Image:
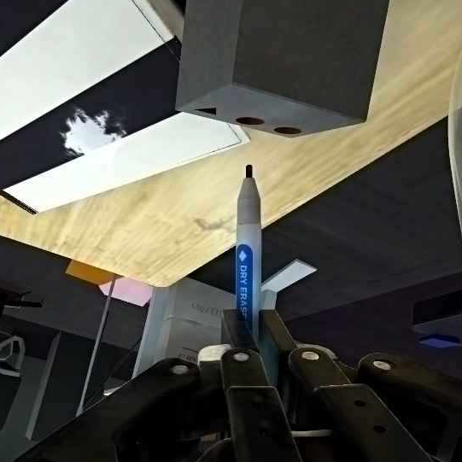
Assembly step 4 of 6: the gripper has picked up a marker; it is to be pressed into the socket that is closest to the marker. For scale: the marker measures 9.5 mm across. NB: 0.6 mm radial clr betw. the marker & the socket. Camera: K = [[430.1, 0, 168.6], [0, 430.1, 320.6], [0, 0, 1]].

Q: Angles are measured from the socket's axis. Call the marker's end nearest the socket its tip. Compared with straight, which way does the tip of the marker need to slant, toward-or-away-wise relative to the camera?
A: Toward the camera
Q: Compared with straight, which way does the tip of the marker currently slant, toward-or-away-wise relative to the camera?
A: Away from the camera
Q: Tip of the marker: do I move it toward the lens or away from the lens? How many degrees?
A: Toward the lens, 4°
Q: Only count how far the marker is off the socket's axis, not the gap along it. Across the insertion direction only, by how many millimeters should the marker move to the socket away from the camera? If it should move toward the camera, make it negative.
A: +2 mm
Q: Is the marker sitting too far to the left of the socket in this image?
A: No
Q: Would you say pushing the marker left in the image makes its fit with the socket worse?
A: No
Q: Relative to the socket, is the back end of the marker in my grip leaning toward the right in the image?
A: Yes
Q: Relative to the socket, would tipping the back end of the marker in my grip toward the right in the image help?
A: No
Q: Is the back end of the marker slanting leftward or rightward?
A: It slants rightward.
